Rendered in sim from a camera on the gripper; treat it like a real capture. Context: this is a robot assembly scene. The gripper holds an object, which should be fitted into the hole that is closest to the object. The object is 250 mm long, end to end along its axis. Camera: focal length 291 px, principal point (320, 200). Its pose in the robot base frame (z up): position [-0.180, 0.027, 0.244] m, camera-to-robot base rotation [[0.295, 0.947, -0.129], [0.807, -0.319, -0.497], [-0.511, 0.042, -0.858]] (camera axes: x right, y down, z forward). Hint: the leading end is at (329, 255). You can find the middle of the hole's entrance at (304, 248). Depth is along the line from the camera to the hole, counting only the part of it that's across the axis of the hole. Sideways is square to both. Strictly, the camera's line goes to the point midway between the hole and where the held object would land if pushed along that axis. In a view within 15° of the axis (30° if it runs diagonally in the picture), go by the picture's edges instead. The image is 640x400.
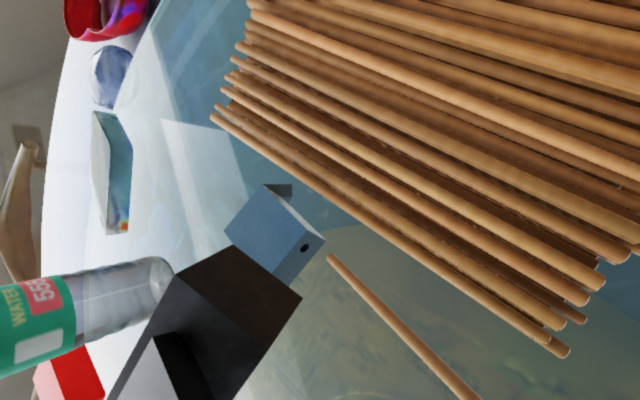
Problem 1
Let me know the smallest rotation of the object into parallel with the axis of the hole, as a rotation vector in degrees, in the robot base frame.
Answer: [3, -5, 3]
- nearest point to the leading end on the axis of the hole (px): (318, 263)
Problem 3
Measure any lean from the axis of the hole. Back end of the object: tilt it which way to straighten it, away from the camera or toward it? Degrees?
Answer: Toward the camera, 6°
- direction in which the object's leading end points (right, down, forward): [-0.64, -0.57, 0.51]
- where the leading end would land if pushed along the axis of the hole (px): (314, 241)
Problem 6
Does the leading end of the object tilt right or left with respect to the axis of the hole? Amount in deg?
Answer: 0°
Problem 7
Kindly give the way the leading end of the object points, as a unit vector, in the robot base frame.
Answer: [-0.79, -0.59, -0.13]
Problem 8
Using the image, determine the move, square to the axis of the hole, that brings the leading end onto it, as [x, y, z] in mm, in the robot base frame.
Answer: [1.9, -4.4, 5.9]
